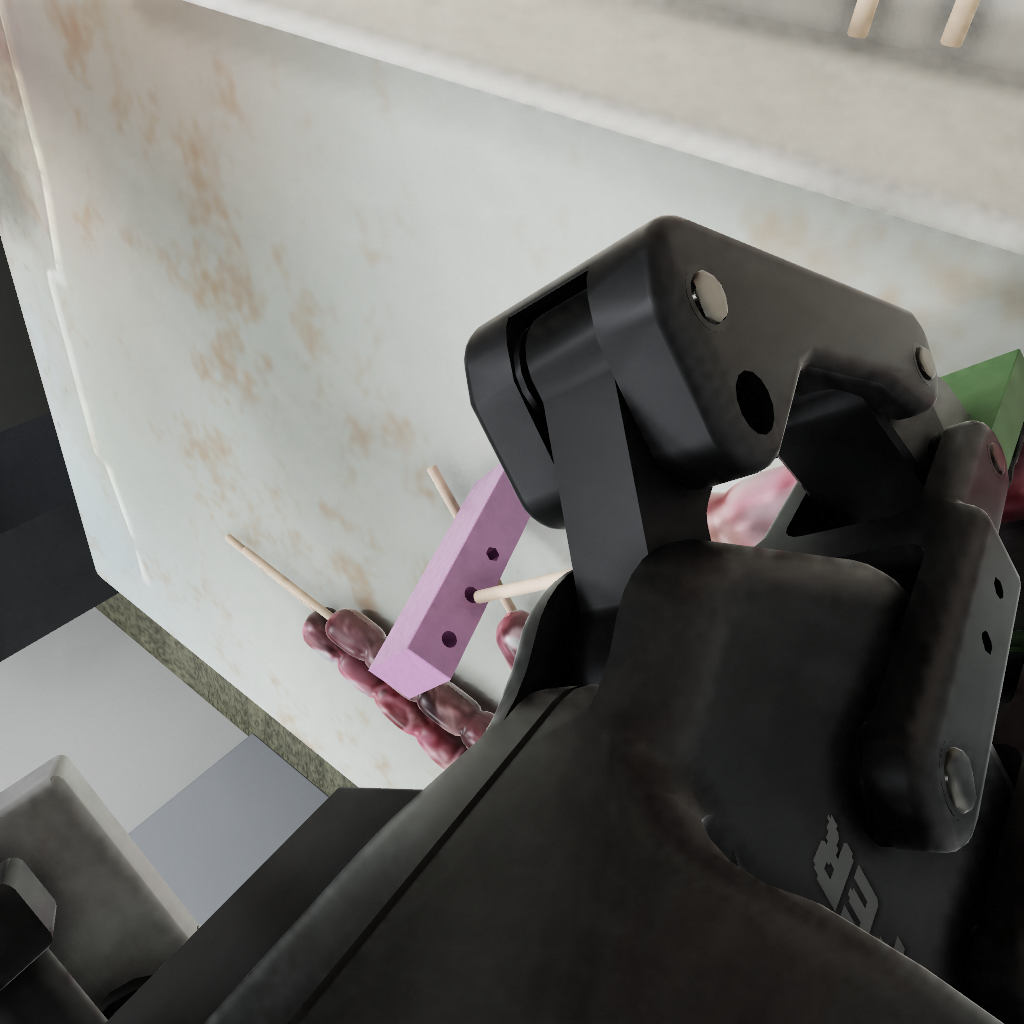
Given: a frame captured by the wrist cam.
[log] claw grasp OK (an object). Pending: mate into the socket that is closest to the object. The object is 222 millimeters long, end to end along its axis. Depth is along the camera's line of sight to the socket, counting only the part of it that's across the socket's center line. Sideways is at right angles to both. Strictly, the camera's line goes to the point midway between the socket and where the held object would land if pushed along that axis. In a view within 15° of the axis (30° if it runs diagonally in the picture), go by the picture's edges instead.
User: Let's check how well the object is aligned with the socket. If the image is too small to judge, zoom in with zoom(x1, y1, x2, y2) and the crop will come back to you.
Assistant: zoom(430, 540, 530, 640)
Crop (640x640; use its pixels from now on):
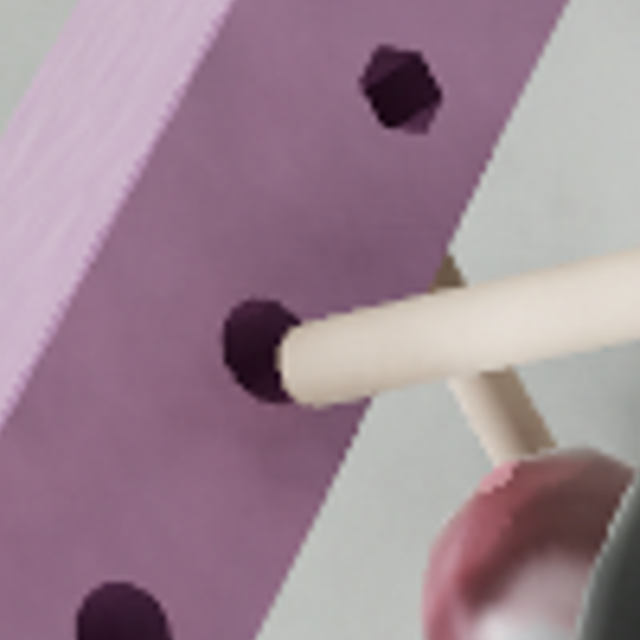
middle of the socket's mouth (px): [268, 351]
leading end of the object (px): [304, 367]
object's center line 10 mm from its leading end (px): [431, 334]
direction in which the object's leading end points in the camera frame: [-0.65, 0.23, 0.73]
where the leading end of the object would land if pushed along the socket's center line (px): [277, 383]
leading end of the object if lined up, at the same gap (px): [296, 334]
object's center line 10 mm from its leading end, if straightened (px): [411, 304]
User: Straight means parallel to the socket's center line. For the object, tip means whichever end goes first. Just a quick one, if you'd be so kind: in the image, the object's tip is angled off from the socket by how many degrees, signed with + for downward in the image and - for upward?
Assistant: -10°
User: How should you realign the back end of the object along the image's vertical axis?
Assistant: Tilt it up
